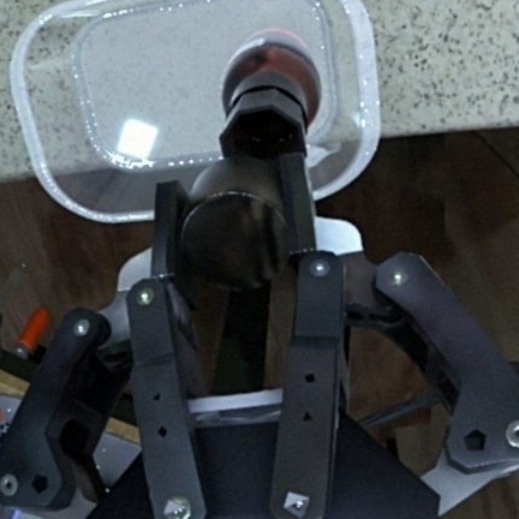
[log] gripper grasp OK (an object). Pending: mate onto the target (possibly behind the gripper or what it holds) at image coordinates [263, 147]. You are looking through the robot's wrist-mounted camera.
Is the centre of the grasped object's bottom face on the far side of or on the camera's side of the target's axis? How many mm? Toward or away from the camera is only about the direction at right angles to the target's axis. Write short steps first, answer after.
Leading end at (242, 204), target at (263, 147)
Gap along the axis ≈ 4.5 mm
Pushed straight on, it lands at (243, 198)
Its miss has a component of 54.0 px away from the camera
Scale that way ≈ 2.82 px/mm
Offset = 54.0 / 2.82 = 19.1 mm
=> Far side, 19.1 mm

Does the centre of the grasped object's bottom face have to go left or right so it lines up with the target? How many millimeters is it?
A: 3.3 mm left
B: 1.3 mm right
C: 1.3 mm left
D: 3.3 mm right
D

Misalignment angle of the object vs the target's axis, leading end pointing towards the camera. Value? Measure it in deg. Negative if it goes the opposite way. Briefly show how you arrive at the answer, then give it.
Leading end at (242, 204)
20 mm back along its center line: (236, 235)
If it were straight, that would be at (236, 233)
The difference has a component of 1.5 px away from the camera
At about 2.96 px/mm, that's 1.5 / 2.96 = 0.5 mm
Its rear end leans asin(0.5 / 20) = 1° that way, so its leading end points towards the camera
=> 1

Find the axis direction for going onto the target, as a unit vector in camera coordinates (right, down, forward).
[0.07, -0.44, 0.90]

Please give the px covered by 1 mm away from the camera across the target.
2.9

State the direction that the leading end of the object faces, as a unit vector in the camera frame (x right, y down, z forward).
[0.06, -0.46, 0.89]

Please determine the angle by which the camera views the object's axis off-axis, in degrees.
27 degrees

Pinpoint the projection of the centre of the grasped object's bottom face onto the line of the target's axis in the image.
(262, 152)
